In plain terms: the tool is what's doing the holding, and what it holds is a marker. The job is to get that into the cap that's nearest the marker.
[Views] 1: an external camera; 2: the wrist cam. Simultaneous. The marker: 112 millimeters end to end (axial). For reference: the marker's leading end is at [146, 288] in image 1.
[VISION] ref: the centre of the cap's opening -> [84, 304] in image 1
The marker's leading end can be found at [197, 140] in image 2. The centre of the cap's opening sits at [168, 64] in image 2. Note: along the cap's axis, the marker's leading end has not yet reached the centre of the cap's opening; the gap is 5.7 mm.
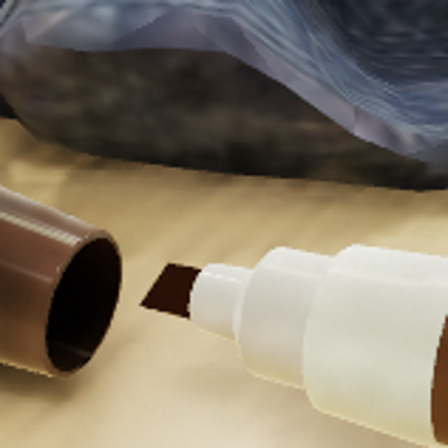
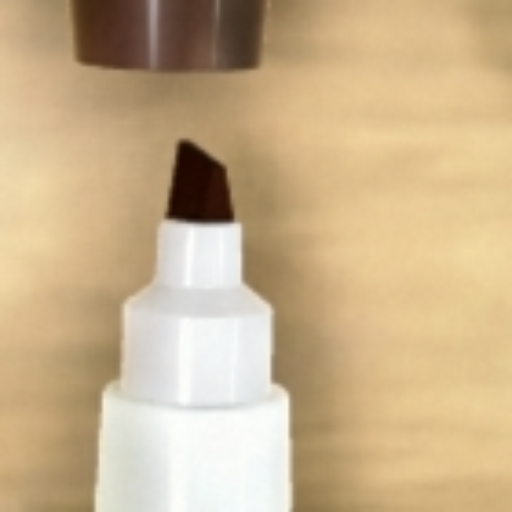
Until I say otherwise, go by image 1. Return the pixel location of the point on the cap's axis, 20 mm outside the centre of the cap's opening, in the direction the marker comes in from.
[263, 367]

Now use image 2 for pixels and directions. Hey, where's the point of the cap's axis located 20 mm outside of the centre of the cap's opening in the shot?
[166, 303]

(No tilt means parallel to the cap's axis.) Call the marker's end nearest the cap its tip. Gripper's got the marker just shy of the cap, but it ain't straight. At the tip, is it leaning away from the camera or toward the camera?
Away

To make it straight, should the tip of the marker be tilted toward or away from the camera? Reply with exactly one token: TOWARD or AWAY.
TOWARD

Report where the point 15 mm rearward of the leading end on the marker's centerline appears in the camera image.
[193, 323]

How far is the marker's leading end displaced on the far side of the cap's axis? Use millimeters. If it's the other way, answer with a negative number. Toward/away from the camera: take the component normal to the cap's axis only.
-3

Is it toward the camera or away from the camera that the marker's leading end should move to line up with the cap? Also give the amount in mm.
away, 3 mm

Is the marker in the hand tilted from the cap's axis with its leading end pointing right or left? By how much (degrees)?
right, 0.3 degrees

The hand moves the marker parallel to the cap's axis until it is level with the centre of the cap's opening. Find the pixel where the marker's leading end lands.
[199, 68]

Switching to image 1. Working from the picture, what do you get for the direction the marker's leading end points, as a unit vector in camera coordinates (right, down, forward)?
[-0.85, -0.15, 0.51]

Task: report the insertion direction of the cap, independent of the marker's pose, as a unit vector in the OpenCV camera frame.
[-0.85, -0.24, 0.46]

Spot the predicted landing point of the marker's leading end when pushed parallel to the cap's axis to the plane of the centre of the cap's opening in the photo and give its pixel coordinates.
[97, 271]

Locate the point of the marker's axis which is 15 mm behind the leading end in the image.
[282, 320]

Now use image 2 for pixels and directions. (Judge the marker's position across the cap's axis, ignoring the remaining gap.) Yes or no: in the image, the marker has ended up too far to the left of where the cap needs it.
No

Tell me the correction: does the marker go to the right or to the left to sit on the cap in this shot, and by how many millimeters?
To the left, 2 millimeters
